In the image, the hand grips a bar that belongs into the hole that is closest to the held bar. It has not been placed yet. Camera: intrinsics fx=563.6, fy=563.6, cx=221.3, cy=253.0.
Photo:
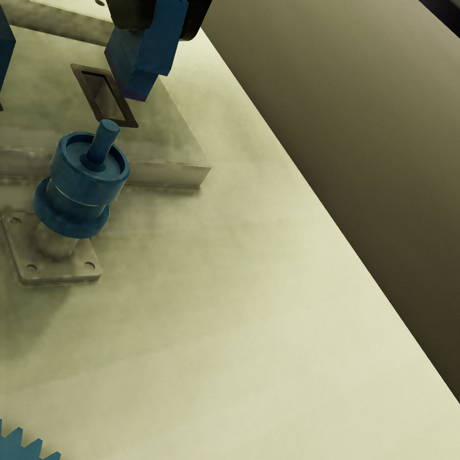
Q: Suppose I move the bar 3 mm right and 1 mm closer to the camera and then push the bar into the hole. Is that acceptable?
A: Not yet. That move goes the wrong way. Roll the bar 5 degrees counterclockwise, as seen from its top. Move the bar 3 mm left and 1 mm closer to the camera. Then guide it straight in.
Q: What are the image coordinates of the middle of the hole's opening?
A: (104, 95)
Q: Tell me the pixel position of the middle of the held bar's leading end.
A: (123, 76)
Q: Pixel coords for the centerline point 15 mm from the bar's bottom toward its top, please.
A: (147, 27)
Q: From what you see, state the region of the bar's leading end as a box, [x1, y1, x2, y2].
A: [103, 52, 144, 102]
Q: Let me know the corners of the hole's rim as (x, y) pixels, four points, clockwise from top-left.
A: (80, 70), (105, 74), (129, 121), (103, 117)
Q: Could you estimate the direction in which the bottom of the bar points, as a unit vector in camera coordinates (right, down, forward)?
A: [-0.49, 0.62, 0.62]
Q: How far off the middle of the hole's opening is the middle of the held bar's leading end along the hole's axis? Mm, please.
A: 7 mm
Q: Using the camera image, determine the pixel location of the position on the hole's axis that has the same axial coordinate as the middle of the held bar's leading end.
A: (114, 73)
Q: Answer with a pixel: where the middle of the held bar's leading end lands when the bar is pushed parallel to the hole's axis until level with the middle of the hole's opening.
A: (113, 98)
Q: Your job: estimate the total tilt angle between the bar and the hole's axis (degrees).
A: 1
